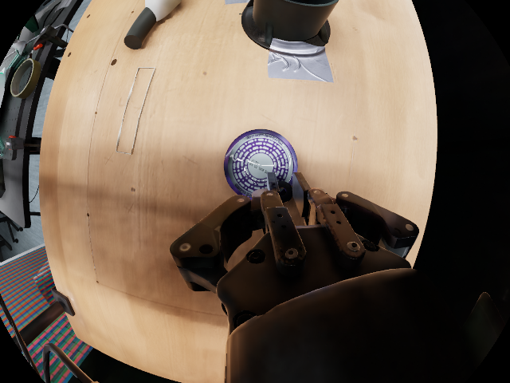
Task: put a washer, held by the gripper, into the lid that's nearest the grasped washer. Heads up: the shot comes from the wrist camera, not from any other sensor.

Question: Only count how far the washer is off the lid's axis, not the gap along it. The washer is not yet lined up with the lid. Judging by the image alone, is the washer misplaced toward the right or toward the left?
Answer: Toward the right

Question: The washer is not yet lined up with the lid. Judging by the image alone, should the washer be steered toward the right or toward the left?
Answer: Toward the left

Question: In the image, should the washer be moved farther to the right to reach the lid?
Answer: No

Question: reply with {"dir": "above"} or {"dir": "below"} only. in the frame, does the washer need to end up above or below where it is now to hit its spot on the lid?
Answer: {"dir": "above"}

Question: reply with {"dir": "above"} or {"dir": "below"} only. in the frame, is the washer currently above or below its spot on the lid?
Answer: {"dir": "below"}

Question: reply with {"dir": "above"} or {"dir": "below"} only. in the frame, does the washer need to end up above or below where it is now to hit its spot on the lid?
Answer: {"dir": "above"}
